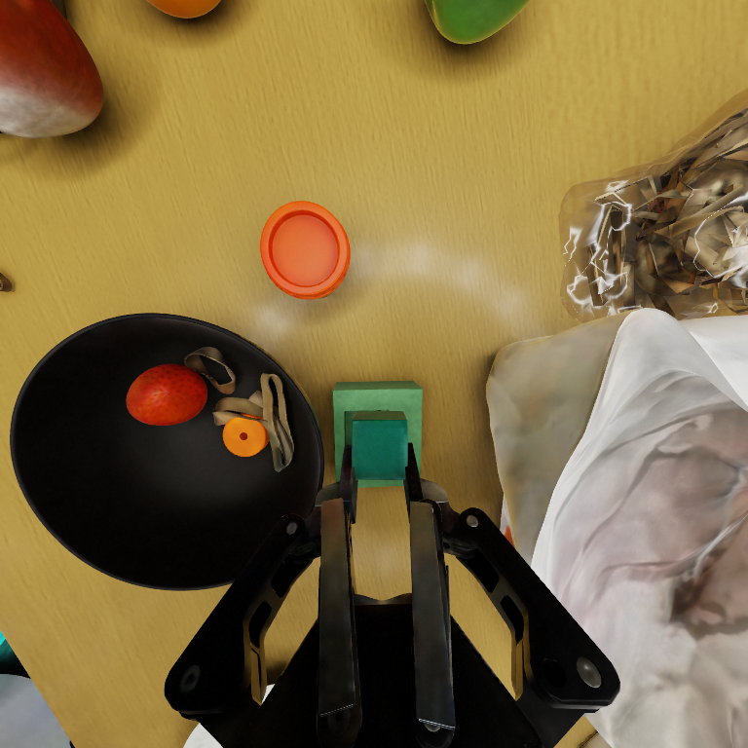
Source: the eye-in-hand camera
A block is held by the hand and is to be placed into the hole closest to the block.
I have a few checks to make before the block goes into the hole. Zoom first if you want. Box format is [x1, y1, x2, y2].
[320, 350, 430, 460]
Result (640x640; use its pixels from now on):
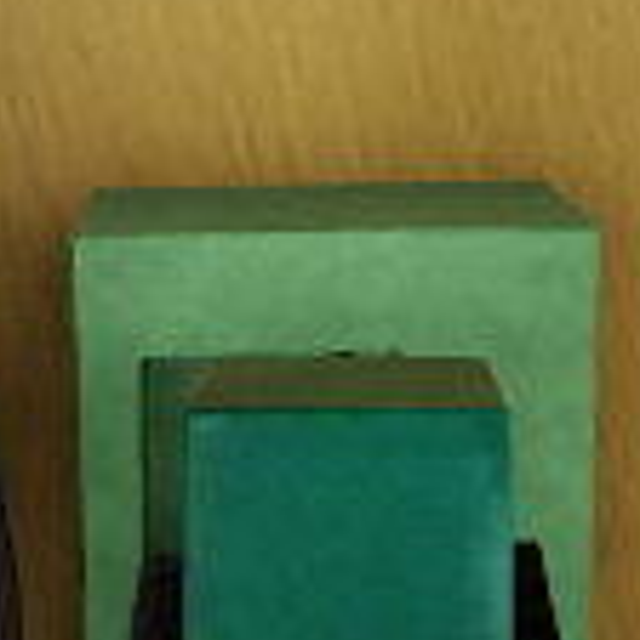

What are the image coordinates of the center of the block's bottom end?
[349, 507]

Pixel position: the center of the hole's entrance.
[273, 491]

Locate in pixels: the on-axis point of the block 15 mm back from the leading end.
[345, 554]

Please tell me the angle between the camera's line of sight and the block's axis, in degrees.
18

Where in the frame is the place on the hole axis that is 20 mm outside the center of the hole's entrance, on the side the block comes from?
[279, 560]

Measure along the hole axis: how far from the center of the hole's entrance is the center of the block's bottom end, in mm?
24.1 mm

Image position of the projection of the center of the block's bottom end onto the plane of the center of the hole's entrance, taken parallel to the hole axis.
[332, 430]

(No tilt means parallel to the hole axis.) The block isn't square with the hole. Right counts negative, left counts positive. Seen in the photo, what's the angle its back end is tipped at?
6°

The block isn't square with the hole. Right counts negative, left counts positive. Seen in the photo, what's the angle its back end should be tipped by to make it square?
-6°

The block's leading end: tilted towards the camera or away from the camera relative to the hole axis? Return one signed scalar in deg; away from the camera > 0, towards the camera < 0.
6

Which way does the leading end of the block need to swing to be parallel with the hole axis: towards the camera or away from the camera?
towards

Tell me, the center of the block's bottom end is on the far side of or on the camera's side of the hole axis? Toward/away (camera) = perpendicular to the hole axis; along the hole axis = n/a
camera's side

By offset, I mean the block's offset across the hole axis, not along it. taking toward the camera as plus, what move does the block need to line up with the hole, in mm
-6.7 mm

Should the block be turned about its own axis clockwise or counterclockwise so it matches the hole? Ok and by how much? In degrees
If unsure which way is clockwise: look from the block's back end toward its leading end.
0°

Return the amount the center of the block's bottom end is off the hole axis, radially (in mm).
10.9
